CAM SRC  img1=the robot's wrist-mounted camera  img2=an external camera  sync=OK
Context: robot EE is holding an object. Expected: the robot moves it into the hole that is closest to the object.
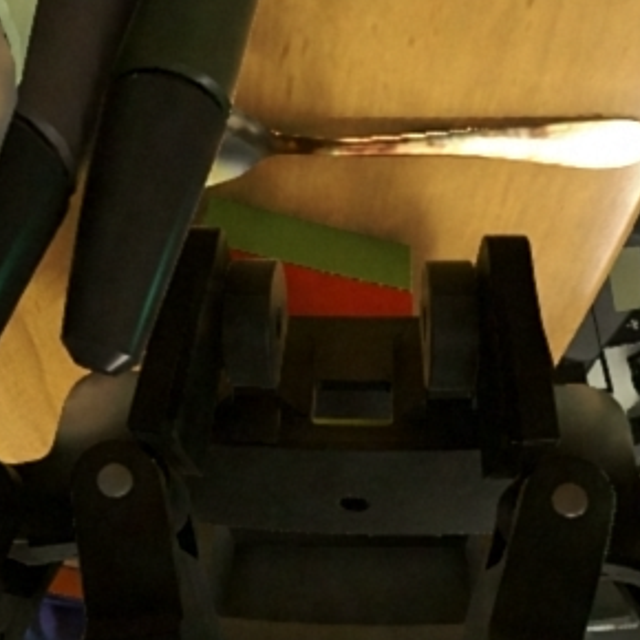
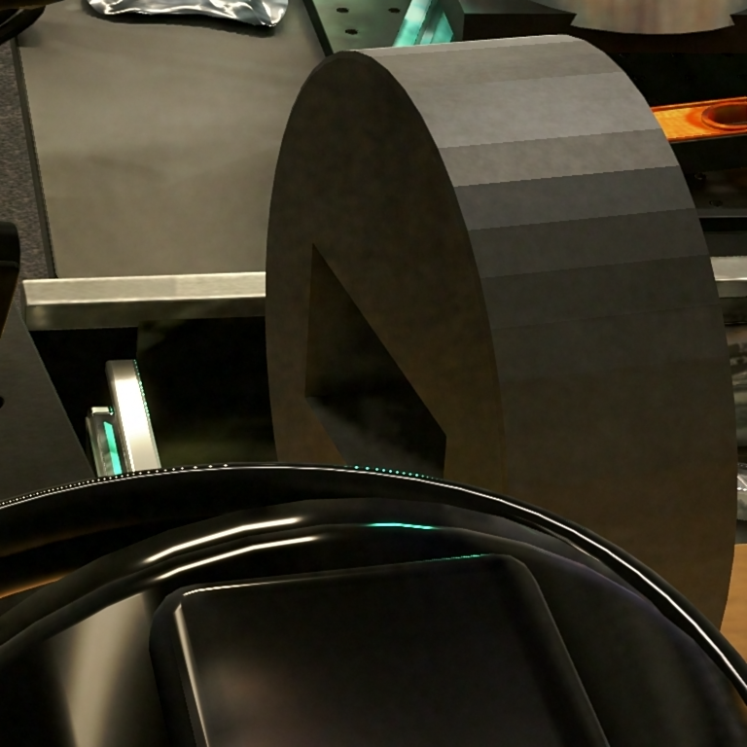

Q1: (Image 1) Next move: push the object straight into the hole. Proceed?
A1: Not yet. Tilt the object's back end 9° toward the camera, pivoting on its leading end. Shift the object 4 mm left and 5 mm toward the camera. Then push it straight in.
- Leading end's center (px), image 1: (355, 469)
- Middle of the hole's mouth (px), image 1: (346, 568)
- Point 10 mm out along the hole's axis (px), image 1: (345, 557)
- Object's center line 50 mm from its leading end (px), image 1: (350, 301)
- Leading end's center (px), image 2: (70, 462)
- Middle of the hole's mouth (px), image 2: (370, 413)
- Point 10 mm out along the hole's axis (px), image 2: (320, 419)
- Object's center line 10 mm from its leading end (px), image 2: (18, 476)
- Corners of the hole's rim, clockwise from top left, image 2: (312, 242), (447, 433), (432, 600), (304, 396)
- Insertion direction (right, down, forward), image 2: [0.94, -0.11, 0.31]
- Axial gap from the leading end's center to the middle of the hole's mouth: 58 mm
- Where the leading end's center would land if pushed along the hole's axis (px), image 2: (363, 426)
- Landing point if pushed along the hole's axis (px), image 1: (358, 553)
